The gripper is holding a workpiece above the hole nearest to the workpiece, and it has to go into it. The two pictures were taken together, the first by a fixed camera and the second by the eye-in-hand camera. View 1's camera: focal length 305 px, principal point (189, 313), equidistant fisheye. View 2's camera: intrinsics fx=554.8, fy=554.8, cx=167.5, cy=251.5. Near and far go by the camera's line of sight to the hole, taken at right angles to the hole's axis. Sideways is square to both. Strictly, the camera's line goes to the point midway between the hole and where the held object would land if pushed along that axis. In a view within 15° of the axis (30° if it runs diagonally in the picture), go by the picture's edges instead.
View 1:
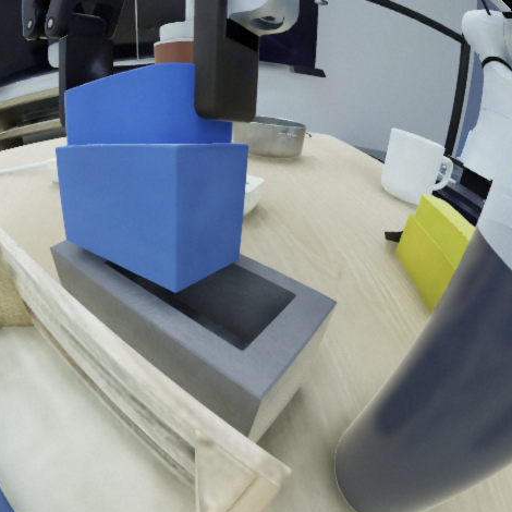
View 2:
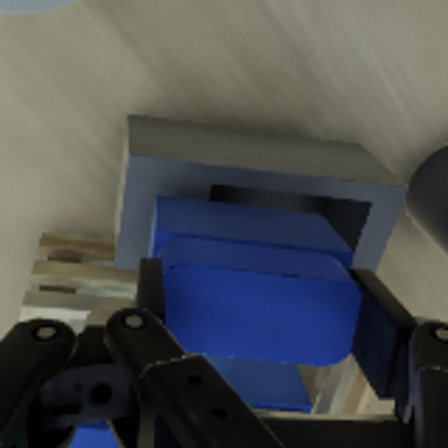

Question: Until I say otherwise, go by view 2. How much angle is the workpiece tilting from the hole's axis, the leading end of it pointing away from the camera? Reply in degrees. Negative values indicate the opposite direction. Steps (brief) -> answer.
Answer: Leading end at (232, 243)
50 mm back along its center line: (253, 304)
If it were straight, that would be at (261, 323)
The difference has a component of 19.8 px towards the camera
At about 2.66 px/mm, that's 19.8 / 2.66 = 7.4 mm
Its rear end leans asin(7.4 / 50) = 9° that way, so its leading end points away from the camera
=> 9
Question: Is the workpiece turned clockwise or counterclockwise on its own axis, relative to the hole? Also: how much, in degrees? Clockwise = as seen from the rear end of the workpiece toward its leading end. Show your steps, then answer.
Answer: Across its leading end, its midline runs from (151, 233) to (313, 252)
Matched to the hole, that would run from (151, 232) to (313, 254)
So it's rolled about 1° counterclockwise
=> Counterclockwise, 1 degree
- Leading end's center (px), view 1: (143, 246)
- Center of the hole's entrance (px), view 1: (194, 276)
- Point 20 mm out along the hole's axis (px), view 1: (194, 224)
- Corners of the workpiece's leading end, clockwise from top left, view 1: (65, 239), (124, 220), (239, 258), (175, 293)
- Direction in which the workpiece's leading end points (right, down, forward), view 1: [-0.02, 0.82, 0.57]
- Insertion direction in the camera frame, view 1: [0.01, 0.73, 0.69]
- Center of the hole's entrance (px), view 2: (283, 230)
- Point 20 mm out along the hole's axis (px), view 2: (297, 256)
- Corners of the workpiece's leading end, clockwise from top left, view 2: (156, 194), (322, 214), (304, 288), (146, 270)
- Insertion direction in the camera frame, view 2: [-0.07, -0.50, 0.86]
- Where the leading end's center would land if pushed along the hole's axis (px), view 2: (230, 235)
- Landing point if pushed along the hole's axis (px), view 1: (144, 260)
